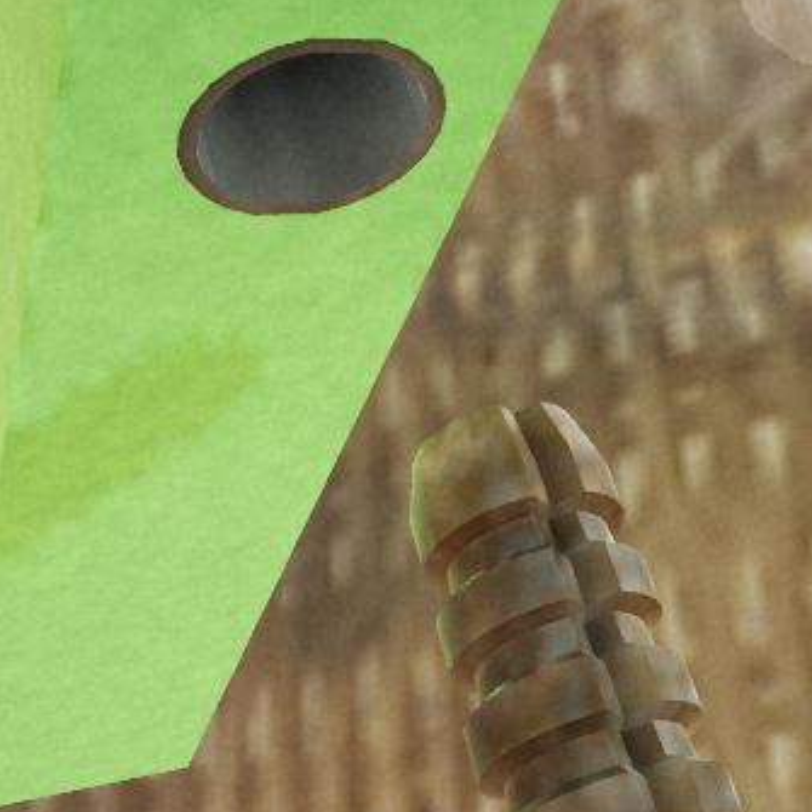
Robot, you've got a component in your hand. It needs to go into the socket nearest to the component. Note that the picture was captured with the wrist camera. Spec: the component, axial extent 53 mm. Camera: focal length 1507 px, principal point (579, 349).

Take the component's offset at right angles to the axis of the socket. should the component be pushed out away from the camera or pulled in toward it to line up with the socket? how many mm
pulled in toward the camera, 8 mm
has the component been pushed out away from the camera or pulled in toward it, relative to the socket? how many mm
pushed out away from the camera, 8 mm
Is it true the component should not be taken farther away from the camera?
Yes
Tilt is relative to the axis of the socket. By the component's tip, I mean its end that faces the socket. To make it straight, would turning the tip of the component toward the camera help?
Yes
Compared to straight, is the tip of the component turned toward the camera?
No
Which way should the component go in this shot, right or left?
It should go left.
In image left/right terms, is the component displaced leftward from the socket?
No
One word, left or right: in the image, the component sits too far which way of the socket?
right
